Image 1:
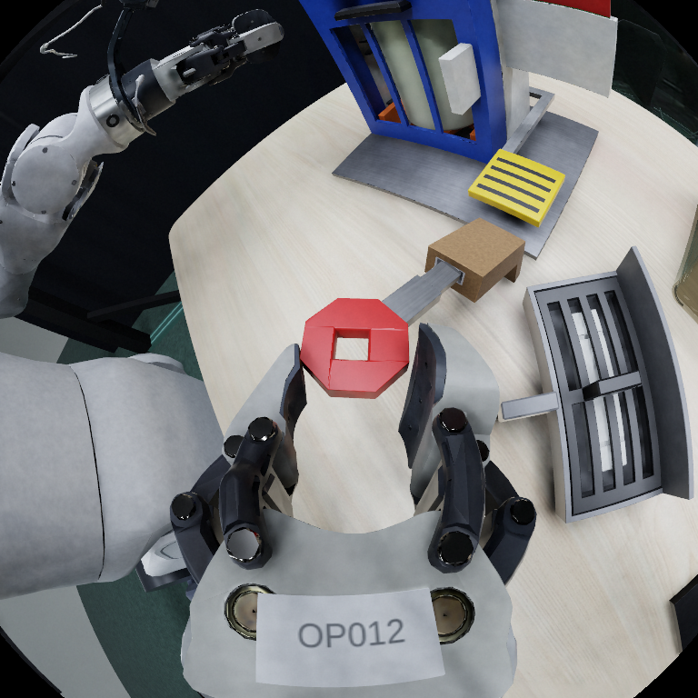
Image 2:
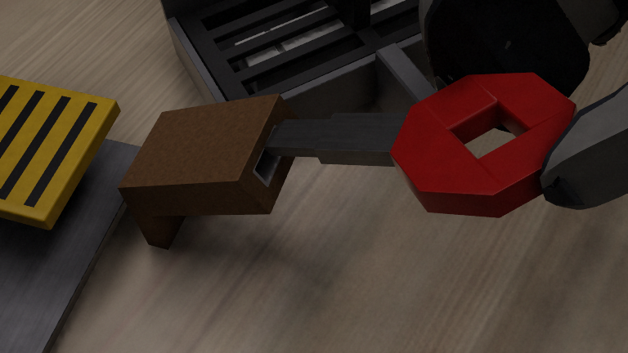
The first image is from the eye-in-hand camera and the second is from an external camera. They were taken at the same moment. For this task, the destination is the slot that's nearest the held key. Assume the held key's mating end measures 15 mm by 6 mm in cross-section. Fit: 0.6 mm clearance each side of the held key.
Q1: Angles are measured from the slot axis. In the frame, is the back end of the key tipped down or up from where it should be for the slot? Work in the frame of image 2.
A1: down
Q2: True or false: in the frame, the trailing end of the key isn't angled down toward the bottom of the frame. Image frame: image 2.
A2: False
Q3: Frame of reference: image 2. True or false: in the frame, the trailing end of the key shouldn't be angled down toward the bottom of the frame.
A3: True
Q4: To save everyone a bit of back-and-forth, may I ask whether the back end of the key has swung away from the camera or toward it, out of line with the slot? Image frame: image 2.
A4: Away
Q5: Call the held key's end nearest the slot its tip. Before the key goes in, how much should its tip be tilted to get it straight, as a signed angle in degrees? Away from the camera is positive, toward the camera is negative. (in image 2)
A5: +4°
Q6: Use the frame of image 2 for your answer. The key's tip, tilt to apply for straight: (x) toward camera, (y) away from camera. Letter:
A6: y
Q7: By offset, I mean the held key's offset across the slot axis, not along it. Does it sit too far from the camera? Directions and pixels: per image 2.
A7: No.
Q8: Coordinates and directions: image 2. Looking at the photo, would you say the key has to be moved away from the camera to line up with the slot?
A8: Yes
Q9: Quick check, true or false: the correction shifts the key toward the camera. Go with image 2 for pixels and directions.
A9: False
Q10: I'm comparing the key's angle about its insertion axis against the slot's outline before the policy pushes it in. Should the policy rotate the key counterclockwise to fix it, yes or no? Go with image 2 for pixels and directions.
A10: Yes.
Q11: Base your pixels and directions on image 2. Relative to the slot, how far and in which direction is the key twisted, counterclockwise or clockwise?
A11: It's twisted 7° clockwise.
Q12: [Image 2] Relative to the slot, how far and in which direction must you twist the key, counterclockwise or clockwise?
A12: Twist it 7° counterclockwise.
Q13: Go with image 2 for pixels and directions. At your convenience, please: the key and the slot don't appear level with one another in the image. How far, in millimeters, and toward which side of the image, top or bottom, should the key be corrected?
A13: Toward the bottom, 5.5 mm
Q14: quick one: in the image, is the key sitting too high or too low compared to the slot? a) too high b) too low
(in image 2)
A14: a
